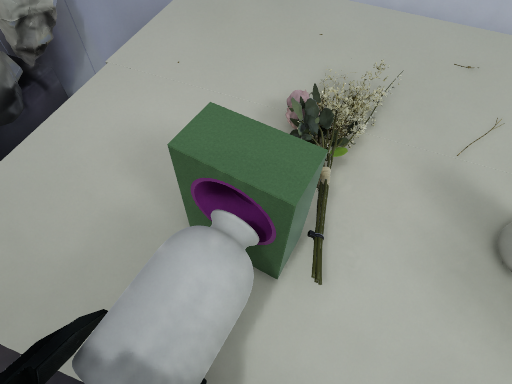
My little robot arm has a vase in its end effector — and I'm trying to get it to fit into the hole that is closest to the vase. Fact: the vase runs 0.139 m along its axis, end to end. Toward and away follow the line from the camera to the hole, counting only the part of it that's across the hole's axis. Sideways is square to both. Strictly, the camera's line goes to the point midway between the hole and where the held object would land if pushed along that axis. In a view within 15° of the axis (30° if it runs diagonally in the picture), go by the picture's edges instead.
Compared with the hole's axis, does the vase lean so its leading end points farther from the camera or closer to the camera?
closer

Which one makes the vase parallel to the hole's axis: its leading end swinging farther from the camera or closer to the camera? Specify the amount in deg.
5° farther

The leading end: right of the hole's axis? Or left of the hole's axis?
right

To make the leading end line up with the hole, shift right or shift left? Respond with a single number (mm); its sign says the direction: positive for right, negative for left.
-8.7

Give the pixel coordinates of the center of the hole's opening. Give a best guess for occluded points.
(231, 213)

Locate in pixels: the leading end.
(235, 226)

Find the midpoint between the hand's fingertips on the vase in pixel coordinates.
(157, 342)

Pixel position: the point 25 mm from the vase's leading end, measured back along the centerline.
(218, 251)

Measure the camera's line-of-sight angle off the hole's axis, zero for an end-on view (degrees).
65

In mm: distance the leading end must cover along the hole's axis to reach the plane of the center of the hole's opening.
9.2 mm

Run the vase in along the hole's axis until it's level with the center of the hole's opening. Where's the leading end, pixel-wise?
(241, 218)

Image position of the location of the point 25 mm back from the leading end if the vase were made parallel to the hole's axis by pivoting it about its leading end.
(219, 250)
